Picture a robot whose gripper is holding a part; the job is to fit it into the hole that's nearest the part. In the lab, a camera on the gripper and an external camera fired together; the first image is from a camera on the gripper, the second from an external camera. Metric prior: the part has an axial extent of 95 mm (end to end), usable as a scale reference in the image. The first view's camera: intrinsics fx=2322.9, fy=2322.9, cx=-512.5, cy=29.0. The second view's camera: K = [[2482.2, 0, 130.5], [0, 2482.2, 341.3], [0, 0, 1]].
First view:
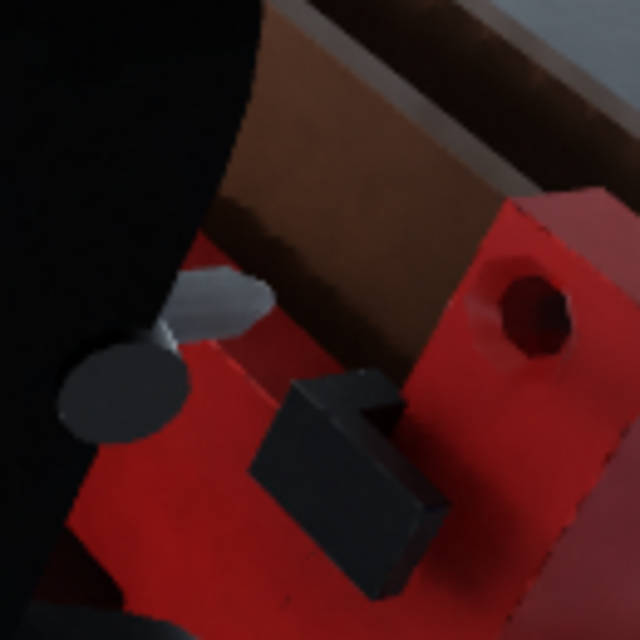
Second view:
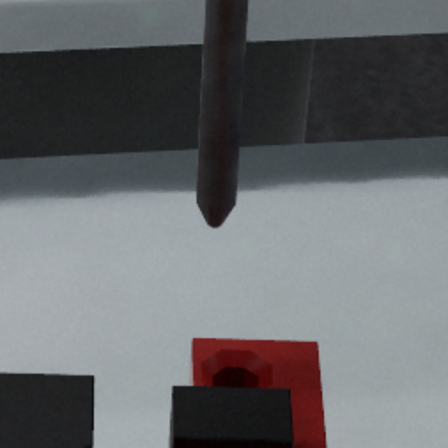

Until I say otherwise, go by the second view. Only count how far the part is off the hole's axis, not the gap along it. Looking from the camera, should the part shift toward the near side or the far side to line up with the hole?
Near side
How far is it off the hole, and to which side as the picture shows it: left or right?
5 mm to the left
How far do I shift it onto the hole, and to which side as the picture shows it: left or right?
5 mm to the right
